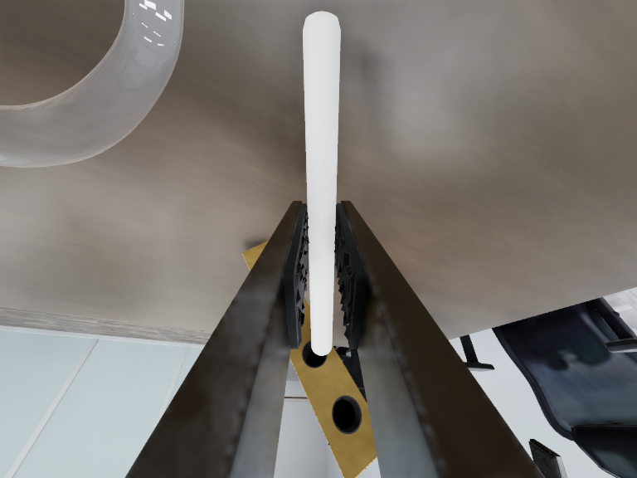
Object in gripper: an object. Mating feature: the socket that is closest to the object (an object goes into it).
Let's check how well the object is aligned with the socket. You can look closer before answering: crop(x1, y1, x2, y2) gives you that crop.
crop(280, 290, 380, 390)
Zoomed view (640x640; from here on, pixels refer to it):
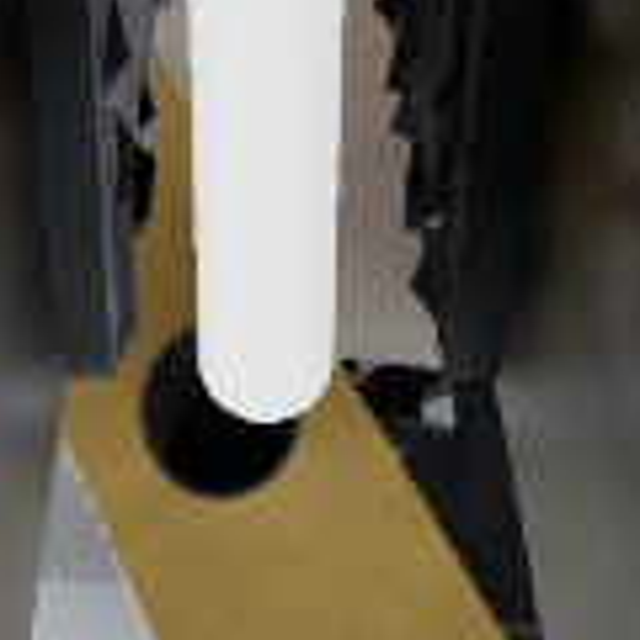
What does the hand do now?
Tilt the object's tail end 25° down in the image, pivoting on its leading end. Move the object 4.1 mm left and 2.2 mm down in the image. Then push it straight in.
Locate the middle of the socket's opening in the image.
(220, 406)
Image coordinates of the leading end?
(265, 365)
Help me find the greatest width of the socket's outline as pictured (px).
167
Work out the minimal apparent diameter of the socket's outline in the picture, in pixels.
149
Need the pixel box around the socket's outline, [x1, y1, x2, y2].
[146, 325, 295, 492]
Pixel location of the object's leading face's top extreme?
(265, 309)
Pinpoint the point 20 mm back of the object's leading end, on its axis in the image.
(265, 198)
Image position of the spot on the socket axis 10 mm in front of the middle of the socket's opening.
(215, 379)
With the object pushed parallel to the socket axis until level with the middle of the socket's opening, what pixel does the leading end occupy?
(266, 378)
